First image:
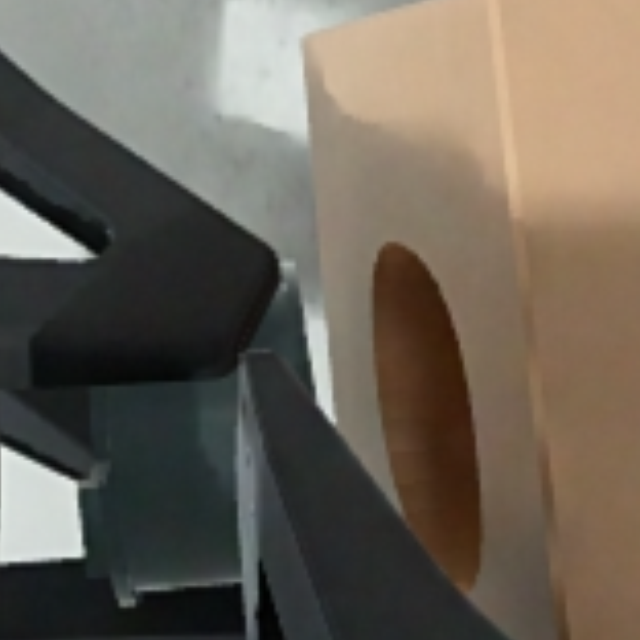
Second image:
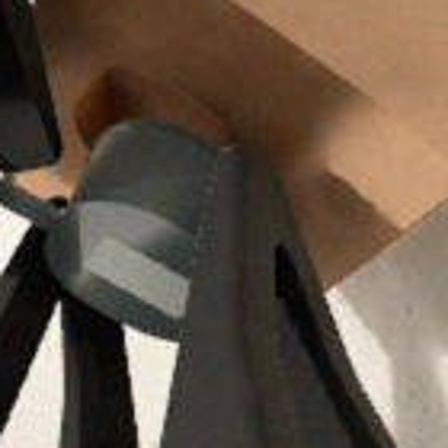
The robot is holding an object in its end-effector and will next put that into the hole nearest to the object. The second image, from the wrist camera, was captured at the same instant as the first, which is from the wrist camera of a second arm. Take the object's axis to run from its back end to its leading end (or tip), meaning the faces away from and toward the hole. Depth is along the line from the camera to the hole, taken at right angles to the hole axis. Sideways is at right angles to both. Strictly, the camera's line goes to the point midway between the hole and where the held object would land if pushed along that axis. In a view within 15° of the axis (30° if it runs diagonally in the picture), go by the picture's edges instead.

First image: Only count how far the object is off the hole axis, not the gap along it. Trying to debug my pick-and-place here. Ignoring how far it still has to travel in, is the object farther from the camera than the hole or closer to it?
Farther

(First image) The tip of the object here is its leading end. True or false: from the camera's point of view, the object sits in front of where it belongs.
False

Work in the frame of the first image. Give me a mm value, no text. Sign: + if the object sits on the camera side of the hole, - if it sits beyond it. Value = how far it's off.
-8.1

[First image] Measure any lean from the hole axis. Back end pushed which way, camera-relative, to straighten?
Toward the camera.

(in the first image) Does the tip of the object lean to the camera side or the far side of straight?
It leans to the camera side, by 9°.

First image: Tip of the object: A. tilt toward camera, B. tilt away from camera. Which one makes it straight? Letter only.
B
